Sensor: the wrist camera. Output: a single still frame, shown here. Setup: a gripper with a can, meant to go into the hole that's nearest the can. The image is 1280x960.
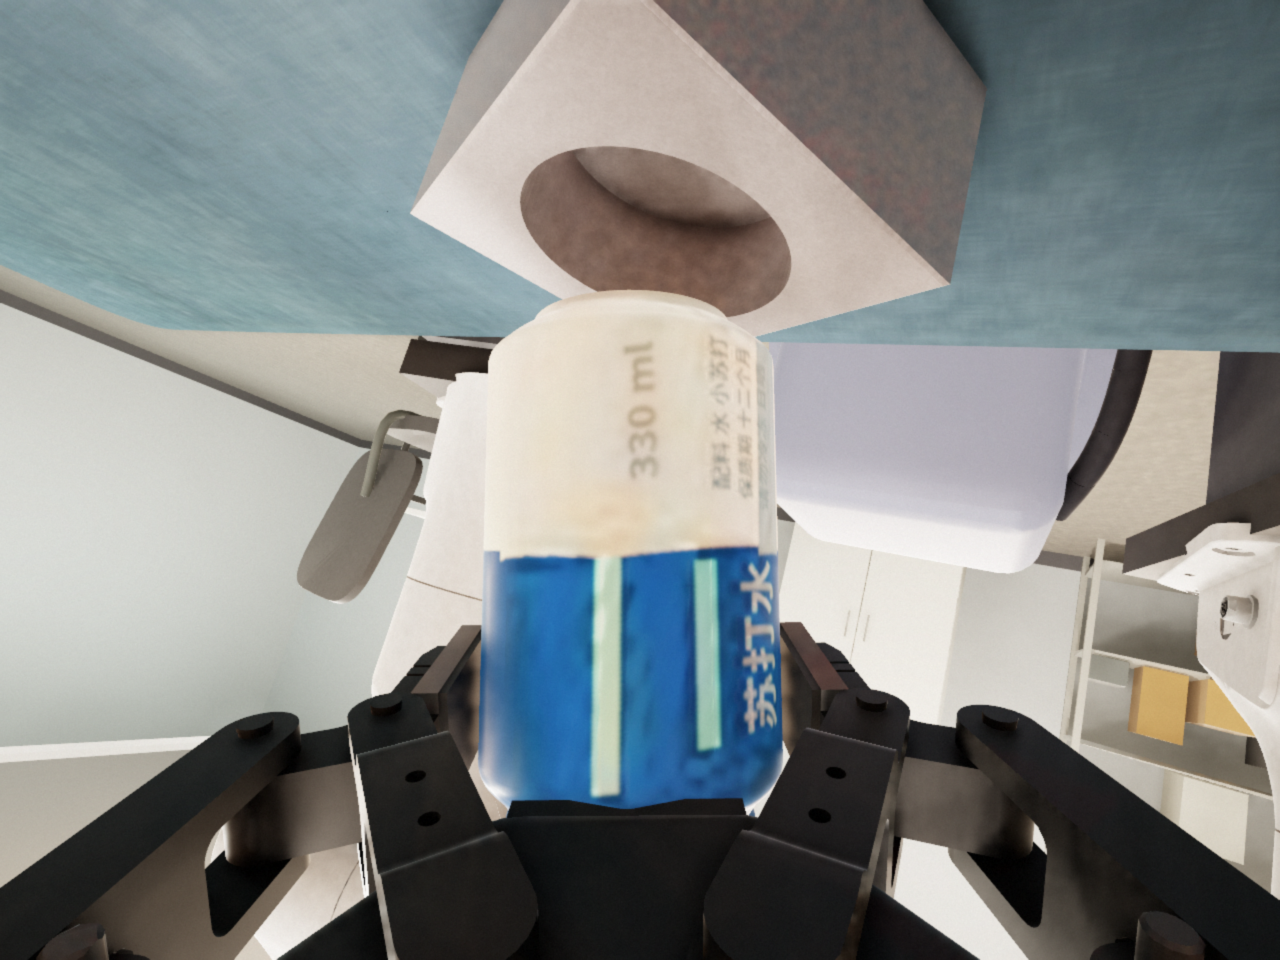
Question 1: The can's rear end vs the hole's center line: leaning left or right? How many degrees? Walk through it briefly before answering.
Leading end at [631, 329]
50 mm back along its center line: [631, 539]
If it were straight, that would be at [572, 530]
The difference has a component of 59.1 px right
At about 4.39 px/mm, that's 59.1 / 4.39 = 13.5 mm
Its rear end leans asin(13.5 / 50) = 16° that way, so its leading end points left
So: Right, 16°

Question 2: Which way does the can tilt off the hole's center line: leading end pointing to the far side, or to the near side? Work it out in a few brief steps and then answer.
If it were straight, the can would be seen about 66° from end-on
It's seen about 70° from end-on
Its rear end leans 70 - 66 = 4° to the far side, so its leading end points to the near side
So: Near side

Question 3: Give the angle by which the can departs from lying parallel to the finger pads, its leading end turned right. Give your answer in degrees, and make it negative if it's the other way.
0

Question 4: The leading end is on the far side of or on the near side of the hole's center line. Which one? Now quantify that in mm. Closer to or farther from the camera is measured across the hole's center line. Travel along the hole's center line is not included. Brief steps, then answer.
Leading end at [631, 329], hole at [653, 249]
Gap along the axis ≈ 21.4 mm
Pushed straight in, it lands at [654, 250]
Its miss has a component of 1.1 px to the far side
Scale that way ≈ 2.2 px/mm
Offset = 1.1 / 2.2 = 0.5 mm
So: Far side, 0.5 mm

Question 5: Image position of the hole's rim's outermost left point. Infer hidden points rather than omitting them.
[520, 206]

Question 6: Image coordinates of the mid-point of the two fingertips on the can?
[632, 663]

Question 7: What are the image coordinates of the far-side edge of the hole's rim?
[636, 307]

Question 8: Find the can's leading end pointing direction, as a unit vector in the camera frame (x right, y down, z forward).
[0.00, -0.99, 0.11]

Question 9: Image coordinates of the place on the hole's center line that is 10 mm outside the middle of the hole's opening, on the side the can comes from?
[643, 285]
